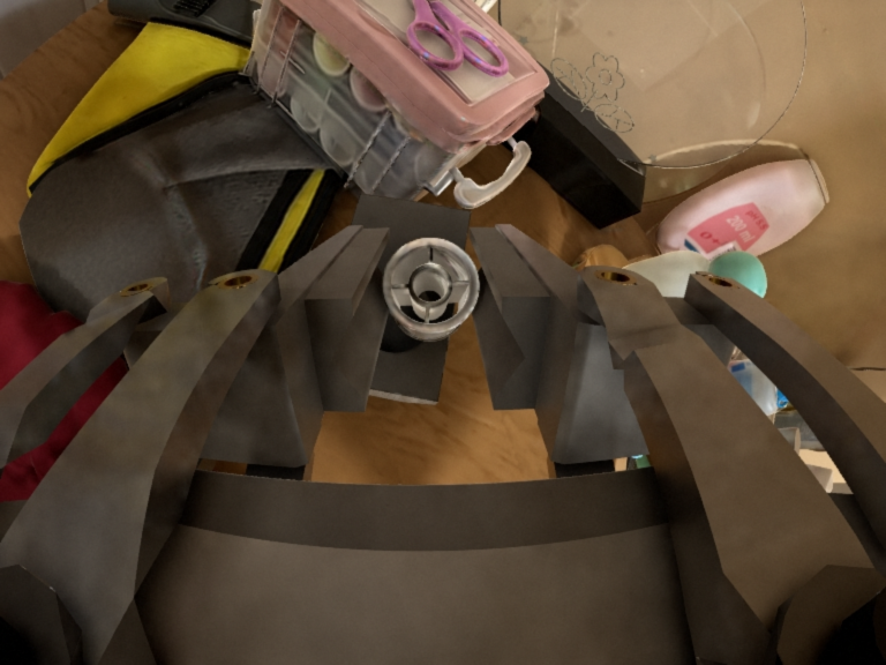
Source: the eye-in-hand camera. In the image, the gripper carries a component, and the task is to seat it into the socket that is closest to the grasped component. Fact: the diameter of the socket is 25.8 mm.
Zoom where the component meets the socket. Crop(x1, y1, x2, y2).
crop(320, 180, 560, 420)
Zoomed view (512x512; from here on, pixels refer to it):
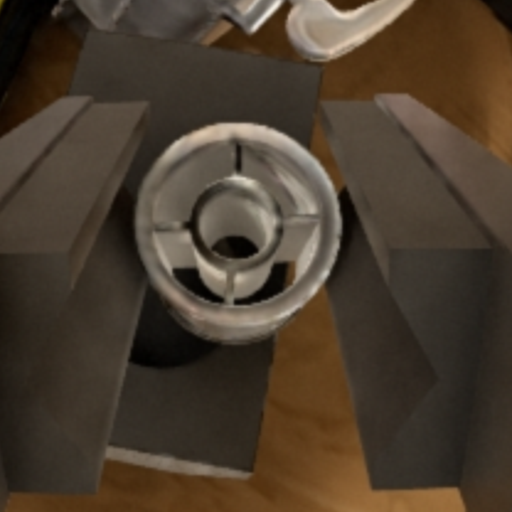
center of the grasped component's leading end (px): [234, 263]
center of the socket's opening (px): [162, 288]
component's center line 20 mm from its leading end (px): [235, 241]
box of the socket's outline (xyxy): [82, 212, 243, 368]
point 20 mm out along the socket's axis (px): [153, 250]
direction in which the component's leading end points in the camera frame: [-0.04, 0.07, 1.00]
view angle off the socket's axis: 15°
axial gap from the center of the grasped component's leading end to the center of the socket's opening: 4.7 mm
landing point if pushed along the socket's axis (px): [233, 271]

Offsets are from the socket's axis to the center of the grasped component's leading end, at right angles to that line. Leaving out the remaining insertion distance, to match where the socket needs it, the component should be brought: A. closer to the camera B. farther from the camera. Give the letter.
A

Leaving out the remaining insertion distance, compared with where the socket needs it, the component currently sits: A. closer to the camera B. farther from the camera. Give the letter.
B

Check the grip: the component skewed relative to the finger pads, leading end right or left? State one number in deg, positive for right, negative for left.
-1

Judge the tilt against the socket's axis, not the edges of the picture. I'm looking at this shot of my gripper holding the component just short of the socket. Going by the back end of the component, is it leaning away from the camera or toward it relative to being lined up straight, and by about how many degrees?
Toward the camera, 8°

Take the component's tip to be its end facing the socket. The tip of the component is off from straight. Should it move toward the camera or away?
toward

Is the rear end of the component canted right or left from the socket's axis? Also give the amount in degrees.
1° left

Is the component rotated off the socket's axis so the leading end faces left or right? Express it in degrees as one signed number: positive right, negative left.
1
